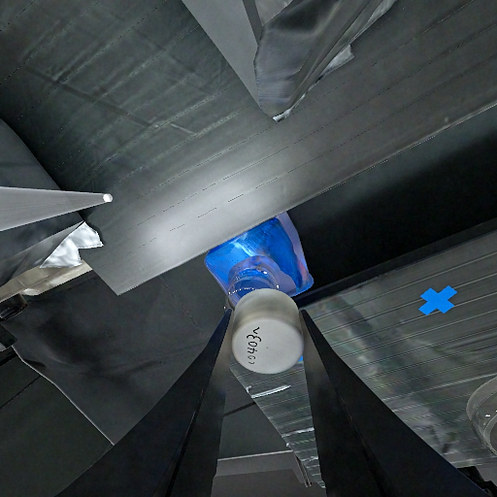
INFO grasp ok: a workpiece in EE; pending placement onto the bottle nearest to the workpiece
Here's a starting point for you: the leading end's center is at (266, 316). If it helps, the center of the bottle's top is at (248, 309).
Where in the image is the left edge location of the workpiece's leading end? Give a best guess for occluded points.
(233, 313)
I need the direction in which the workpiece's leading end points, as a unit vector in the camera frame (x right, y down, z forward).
[0.05, -0.35, 0.94]
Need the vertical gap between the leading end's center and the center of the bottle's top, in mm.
6.9 mm
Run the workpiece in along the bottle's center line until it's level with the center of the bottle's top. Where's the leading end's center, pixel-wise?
(266, 309)
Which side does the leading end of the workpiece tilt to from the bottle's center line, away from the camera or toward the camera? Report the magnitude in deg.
Away, 2°
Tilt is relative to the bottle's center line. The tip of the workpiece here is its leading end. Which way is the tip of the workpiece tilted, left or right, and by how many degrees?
Left, 3 degrees
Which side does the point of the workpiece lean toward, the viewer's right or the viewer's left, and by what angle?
The viewer's left, 3°
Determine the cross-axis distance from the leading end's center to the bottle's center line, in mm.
11.8 mm
